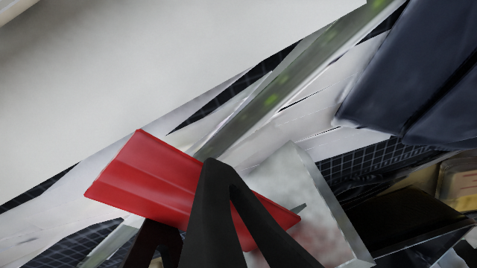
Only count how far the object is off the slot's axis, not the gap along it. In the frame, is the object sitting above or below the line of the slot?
Below
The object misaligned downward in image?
Yes
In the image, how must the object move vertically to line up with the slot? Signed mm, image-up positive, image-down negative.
+8 mm
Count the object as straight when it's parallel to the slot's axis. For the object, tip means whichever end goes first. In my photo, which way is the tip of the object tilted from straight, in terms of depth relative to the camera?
Toward the camera
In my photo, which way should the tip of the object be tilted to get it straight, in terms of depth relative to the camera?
Away from the camera
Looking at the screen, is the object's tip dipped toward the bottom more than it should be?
Yes
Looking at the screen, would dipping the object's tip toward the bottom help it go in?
No
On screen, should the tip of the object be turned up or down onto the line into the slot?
up
